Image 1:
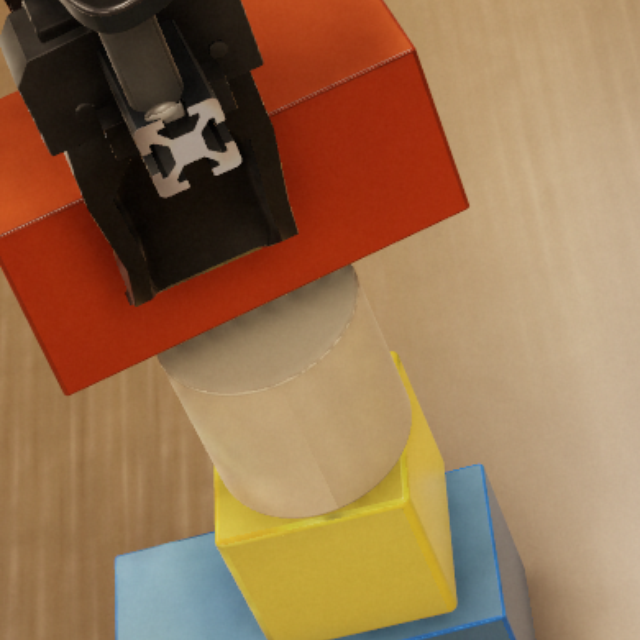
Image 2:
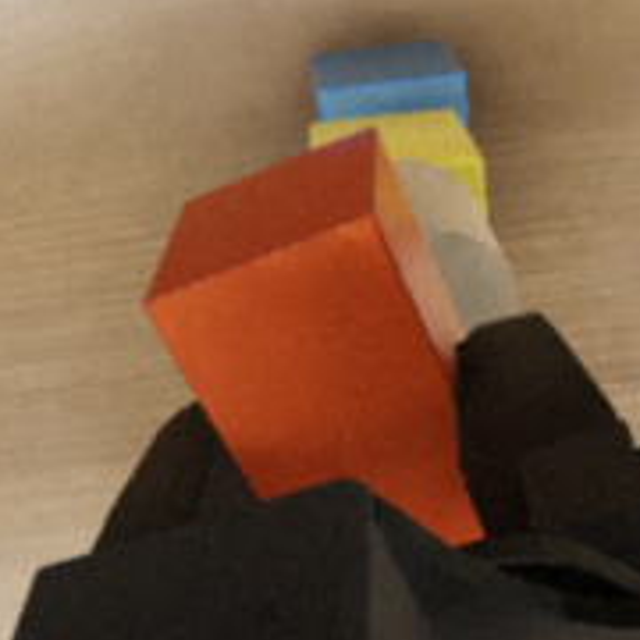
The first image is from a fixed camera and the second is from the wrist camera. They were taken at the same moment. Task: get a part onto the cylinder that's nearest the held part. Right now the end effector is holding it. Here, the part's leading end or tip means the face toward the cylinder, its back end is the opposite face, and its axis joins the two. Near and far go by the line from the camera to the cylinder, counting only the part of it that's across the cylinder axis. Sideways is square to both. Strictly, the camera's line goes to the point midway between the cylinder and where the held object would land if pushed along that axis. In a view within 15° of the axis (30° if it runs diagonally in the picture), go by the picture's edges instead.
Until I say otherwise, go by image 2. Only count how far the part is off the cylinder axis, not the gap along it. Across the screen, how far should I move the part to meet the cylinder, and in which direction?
10 mm to the right

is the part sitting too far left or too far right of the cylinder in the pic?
too far left

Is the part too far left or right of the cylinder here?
left

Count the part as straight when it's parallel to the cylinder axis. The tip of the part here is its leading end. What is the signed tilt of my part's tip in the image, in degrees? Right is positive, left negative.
5°
